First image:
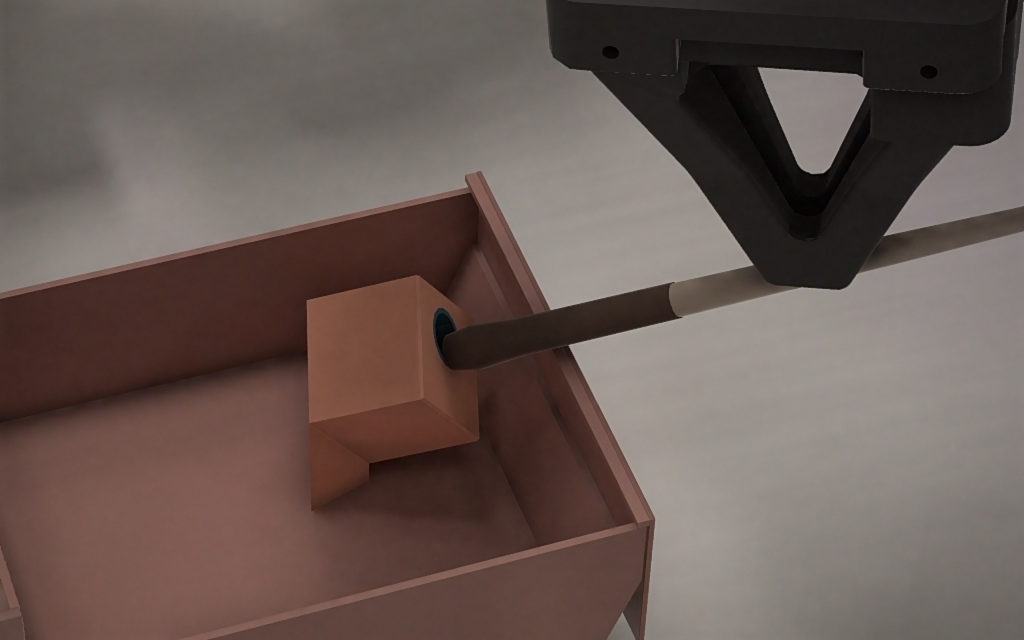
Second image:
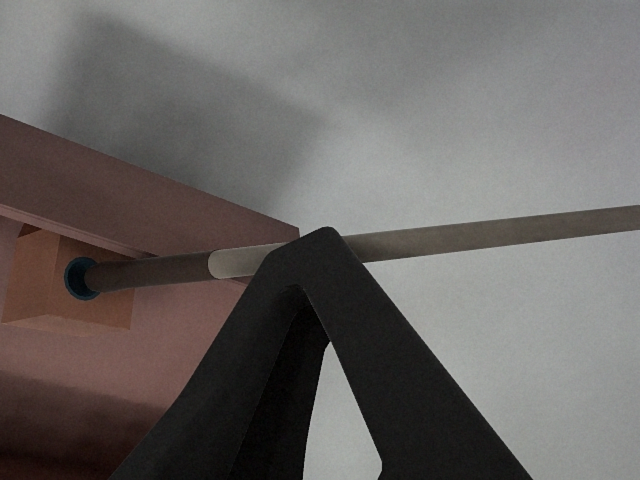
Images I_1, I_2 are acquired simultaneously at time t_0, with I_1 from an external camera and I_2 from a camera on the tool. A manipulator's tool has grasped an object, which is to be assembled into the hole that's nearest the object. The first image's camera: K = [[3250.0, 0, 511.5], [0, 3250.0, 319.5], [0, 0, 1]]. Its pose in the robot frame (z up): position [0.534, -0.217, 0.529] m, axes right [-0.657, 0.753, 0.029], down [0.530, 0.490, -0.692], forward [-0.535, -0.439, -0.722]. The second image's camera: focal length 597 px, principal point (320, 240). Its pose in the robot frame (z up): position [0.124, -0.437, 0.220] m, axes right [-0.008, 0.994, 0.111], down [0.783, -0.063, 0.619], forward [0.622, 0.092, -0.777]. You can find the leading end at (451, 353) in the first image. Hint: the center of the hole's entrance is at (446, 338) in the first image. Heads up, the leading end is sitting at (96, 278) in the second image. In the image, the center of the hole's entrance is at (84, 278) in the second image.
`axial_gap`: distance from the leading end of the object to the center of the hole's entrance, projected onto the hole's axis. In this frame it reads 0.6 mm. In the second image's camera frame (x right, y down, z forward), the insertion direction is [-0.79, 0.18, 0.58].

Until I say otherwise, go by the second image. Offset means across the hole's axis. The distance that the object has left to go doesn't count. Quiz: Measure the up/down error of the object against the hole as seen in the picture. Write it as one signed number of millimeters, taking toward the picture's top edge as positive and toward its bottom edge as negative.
-0.6 mm
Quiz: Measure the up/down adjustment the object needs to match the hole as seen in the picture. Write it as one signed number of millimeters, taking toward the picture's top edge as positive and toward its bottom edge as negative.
+0.6 mm
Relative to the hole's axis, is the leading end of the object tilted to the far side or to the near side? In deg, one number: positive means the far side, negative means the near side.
1
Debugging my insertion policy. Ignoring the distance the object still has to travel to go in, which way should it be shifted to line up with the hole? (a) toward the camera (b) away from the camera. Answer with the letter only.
a
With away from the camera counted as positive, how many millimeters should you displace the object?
-2.8 mm
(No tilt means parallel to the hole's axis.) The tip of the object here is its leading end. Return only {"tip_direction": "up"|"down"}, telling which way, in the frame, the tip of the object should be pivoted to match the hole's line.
{"tip_direction": "down"}
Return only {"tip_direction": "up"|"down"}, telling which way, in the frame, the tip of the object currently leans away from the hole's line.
{"tip_direction": "up"}
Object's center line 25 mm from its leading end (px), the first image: (573, 324)
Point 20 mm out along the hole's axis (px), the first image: (547, 316)
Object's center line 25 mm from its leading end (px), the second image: (157, 271)
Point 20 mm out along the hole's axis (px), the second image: (132, 266)
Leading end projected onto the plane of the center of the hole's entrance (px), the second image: (94, 278)
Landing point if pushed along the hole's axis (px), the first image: (448, 353)
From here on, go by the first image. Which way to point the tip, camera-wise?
Toward the camera.
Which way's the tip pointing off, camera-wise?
Away from the camera.
